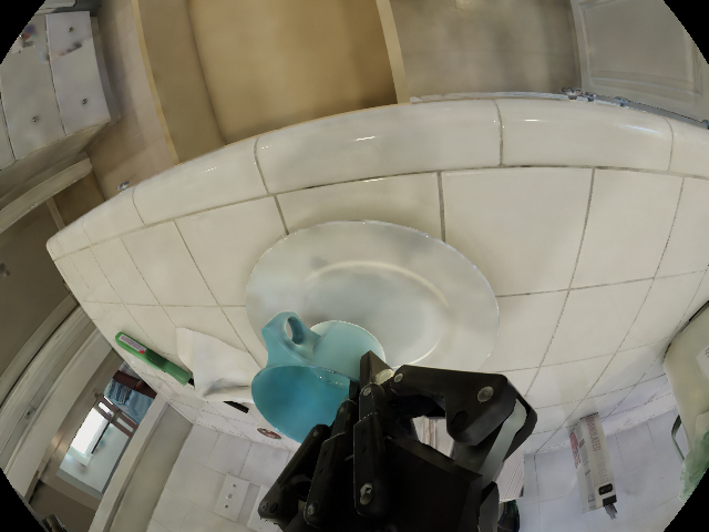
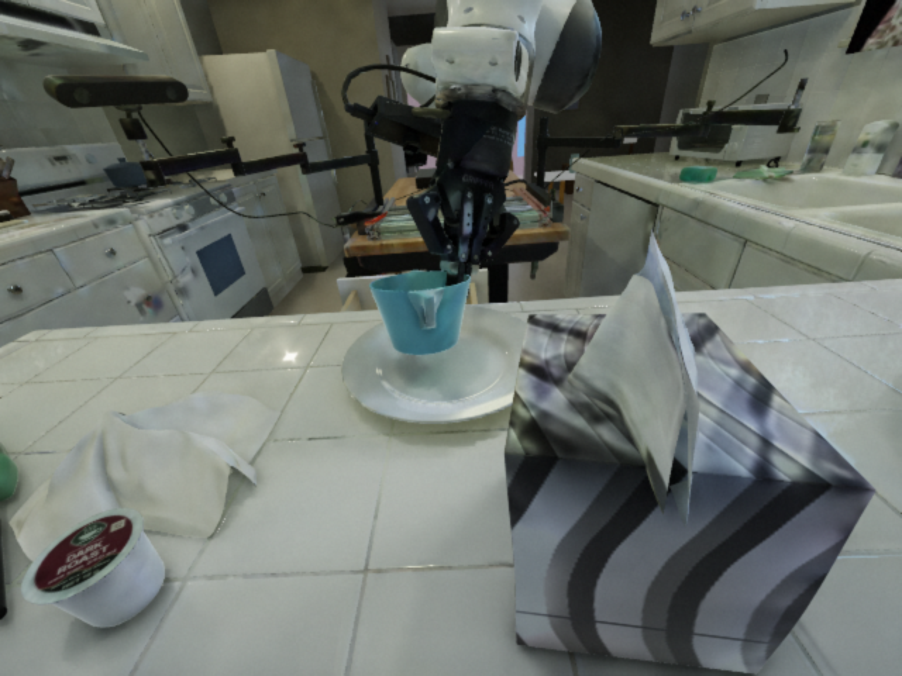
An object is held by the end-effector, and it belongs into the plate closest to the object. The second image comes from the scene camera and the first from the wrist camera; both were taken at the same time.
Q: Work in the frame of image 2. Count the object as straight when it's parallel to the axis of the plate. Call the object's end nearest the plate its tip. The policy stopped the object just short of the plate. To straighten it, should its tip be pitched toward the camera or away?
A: Its tip should be pitched away from the camera.
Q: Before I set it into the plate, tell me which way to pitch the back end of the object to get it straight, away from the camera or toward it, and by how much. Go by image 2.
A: Toward the camera by 11°
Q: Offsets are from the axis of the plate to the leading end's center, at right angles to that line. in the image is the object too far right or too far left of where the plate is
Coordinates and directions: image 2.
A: too far left
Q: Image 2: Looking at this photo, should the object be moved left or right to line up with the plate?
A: It should be moved right.
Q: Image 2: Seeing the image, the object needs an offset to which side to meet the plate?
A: The right
